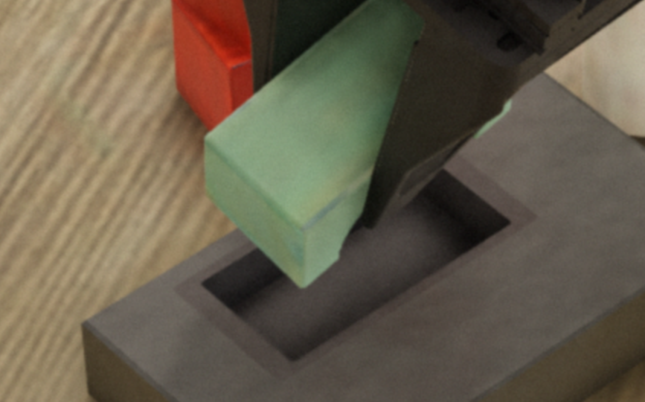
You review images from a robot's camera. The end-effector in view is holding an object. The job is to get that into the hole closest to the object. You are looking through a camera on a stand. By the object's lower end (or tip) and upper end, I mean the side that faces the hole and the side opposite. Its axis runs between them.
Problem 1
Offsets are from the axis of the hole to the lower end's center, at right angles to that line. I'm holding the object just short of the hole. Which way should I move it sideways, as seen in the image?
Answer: Left.

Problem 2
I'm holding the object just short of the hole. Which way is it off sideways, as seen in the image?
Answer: Right.

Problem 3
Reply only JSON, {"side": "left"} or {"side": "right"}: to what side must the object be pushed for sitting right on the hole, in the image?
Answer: {"side": "left"}

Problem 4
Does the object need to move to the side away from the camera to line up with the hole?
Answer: No

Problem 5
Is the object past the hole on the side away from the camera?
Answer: Yes

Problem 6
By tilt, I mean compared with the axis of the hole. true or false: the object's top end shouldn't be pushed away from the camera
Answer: false

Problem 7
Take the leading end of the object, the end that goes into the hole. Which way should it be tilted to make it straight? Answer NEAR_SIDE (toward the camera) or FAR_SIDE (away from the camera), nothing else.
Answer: NEAR_SIDE

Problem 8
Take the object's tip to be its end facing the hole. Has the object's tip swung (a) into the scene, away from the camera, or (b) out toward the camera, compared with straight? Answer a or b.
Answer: a

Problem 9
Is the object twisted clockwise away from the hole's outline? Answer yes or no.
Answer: No

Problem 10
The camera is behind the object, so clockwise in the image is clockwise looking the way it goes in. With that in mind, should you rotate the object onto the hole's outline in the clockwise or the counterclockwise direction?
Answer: Rotate it in the clockwise direction.
